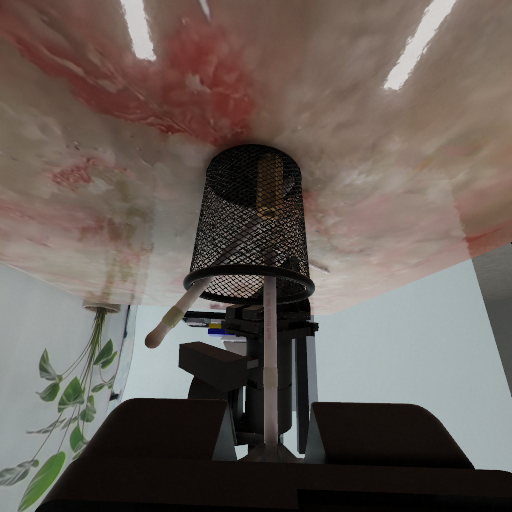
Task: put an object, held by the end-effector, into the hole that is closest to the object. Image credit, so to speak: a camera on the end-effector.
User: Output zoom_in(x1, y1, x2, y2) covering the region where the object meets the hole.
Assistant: zoom_in(210, 160, 340, 290)
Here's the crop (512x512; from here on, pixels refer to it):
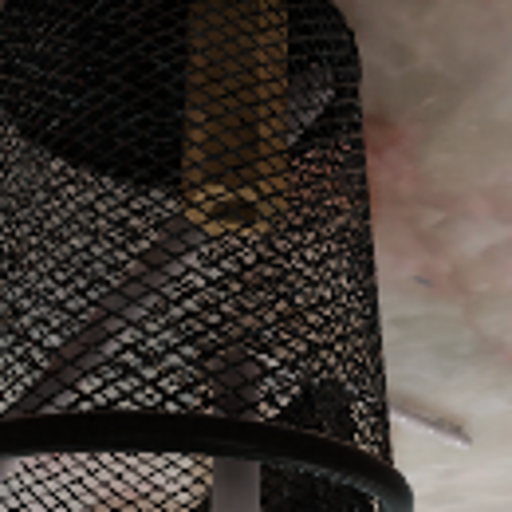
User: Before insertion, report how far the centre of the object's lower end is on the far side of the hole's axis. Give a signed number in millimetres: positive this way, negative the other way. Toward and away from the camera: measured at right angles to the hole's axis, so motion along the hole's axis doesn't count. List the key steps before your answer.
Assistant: Leading end at (235, 349), hole at (234, 210)
Gap along the axis ≈ 28.0 mm
Pushed straight in, it lands at (237, 195)
Its miss has a component of 15.4 px towards the camera
Scale that way ≈ 3.11 px/mm
Offset = 15.4 / 3.11 = 5.0 mm
So: -5.0
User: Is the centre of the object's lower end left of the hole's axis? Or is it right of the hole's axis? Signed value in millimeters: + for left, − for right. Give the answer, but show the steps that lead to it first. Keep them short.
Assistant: Leading end at (235, 349), hole at (234, 210)
Gap along the axis ≈ 28.0 mm
Pushed straight in, it lands at (237, 195)
Its miss has a component of 2.4 px right
Scale that way ≈ 5.9 px/mm
Offset = 2.4 / 5.9 = 0.4 mm
So: -0.4
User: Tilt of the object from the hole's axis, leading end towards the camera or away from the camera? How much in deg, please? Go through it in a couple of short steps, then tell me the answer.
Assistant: Leading end at (235, 349)
10 mm back along its center line: (235, 410)
If it were straight, that would be at (234, 408)
The difference has a component of 2.1 px away from the camera
At about 2.21 px/mm, that's 2.1 / 2.21 = 1.0 mm
Its rear end leans asin(1.0 / 10) = 6° that way, so its leading end points towards the camera
So: towards, 6°
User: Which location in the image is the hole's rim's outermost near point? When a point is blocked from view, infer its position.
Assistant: (234, 197)
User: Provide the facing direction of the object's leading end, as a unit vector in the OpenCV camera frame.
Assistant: [0.01, -0.96, 0.28]
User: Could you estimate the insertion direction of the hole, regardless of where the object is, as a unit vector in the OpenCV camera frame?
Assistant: [0.03, -0.93, 0.37]
